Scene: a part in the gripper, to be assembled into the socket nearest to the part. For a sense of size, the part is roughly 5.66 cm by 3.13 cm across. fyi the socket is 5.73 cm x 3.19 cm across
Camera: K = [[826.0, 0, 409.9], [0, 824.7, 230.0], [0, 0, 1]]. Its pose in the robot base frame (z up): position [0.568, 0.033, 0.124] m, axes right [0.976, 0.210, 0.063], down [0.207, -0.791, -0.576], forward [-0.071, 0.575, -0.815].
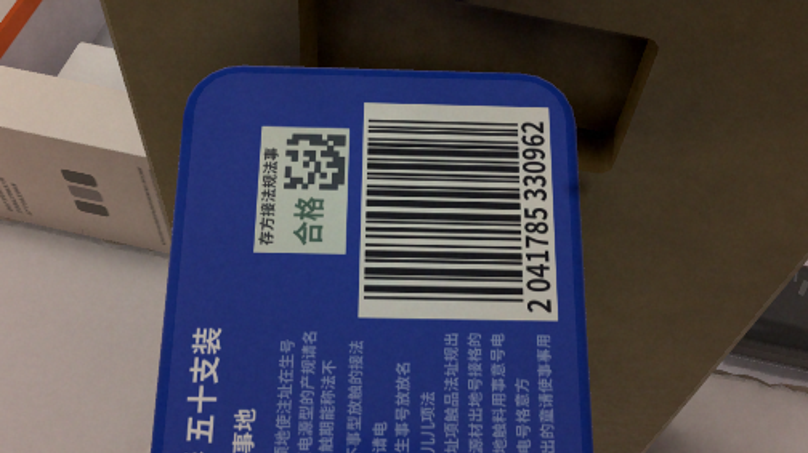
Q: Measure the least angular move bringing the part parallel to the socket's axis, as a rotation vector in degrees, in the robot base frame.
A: [-18, 0, -12]

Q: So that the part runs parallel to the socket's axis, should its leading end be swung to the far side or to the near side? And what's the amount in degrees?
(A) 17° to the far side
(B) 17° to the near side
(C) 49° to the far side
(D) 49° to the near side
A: A

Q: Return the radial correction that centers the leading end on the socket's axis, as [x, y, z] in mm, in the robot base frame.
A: [11.8, 0.0, -0.4]

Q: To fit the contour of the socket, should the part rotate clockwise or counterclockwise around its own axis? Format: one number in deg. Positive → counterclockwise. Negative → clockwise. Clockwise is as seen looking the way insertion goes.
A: +1

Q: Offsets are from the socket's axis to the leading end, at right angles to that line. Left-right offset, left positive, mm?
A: 11.8 mm

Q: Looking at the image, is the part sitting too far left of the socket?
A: Yes
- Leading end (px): [381, 109]
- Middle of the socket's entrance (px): [464, 81]
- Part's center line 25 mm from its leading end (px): [378, 258]
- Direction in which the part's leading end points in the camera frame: [0.01, -0.96, 0.29]
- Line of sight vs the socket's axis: 44°
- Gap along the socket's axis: 10.3 mm
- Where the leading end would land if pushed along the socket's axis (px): [395, 65]
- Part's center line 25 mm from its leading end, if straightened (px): [341, 231]
